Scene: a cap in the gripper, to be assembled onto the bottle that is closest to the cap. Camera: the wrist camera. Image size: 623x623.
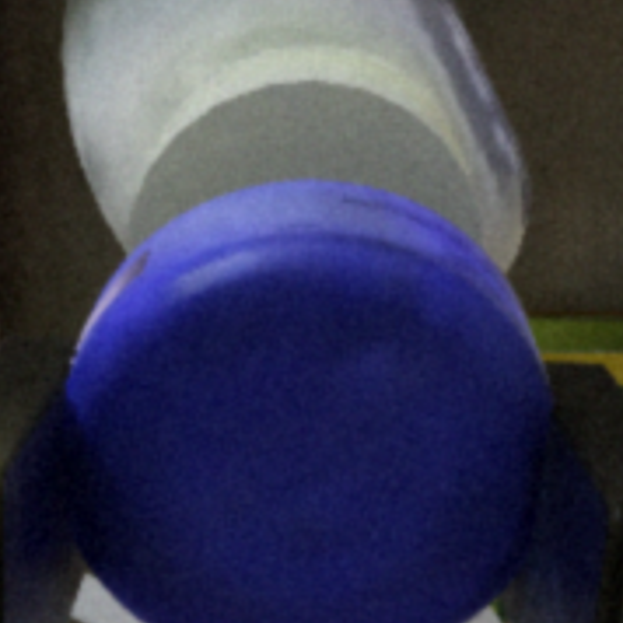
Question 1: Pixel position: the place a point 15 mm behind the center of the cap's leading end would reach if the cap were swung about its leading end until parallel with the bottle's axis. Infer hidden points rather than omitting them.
(304, 475)
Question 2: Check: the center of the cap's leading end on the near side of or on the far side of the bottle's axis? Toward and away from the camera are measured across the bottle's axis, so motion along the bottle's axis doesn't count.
Far side
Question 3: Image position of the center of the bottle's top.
(303, 259)
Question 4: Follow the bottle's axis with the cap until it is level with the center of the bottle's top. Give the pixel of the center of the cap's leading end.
(303, 293)
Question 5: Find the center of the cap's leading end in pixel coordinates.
(304, 393)
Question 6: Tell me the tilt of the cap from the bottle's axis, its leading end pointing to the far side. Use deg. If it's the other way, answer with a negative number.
-1
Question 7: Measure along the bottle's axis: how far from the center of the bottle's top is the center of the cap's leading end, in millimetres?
24.0 mm
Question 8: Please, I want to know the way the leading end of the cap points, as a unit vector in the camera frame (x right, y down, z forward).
[0.05, -0.50, 0.87]
